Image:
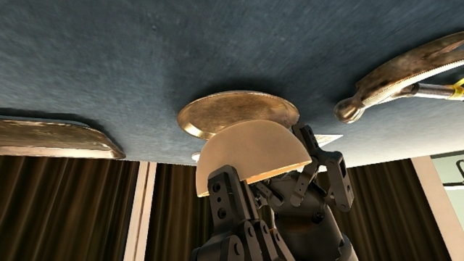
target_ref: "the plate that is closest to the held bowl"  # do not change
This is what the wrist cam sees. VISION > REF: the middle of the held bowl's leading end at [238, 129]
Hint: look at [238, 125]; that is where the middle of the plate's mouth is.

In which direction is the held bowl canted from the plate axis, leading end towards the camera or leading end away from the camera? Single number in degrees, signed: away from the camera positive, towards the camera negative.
-2

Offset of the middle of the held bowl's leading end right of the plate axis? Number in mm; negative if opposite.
0
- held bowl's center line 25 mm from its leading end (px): [245, 150]
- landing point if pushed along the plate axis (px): [238, 121]
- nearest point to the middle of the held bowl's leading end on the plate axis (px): [238, 132]
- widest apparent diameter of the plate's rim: 115 px
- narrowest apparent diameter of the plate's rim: 48 px

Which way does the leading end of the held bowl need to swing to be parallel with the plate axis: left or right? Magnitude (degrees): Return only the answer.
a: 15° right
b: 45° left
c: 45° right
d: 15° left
a

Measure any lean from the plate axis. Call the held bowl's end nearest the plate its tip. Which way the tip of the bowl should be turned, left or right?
It should be turned to the right.
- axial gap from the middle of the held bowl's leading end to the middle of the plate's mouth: 9 mm

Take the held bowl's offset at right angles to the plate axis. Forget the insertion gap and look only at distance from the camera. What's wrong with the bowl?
Too close to the camera.

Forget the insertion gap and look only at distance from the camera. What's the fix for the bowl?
Move it away from the camera.
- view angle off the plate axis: 67°
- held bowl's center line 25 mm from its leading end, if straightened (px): [239, 151]
